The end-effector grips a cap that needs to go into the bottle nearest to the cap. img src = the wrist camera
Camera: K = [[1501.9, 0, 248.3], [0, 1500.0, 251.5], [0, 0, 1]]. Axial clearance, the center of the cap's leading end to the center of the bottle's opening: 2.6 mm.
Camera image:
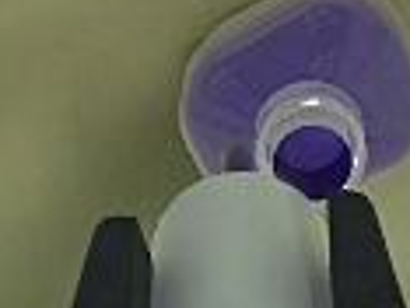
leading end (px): [239, 152]
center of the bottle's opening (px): [312, 164]
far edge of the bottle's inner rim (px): [314, 201]
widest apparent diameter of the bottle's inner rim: 78 px
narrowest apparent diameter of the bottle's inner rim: 74 px
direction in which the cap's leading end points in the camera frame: [-0.01, -0.41, 0.91]
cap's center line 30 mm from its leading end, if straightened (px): [236, 239]
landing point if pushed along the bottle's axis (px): [239, 146]
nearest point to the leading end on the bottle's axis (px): [313, 170]

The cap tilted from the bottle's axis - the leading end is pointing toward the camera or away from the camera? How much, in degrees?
toward, 5 degrees

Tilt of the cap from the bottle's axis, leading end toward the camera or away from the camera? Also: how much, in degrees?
toward, 5 degrees

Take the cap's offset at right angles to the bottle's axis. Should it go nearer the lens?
No
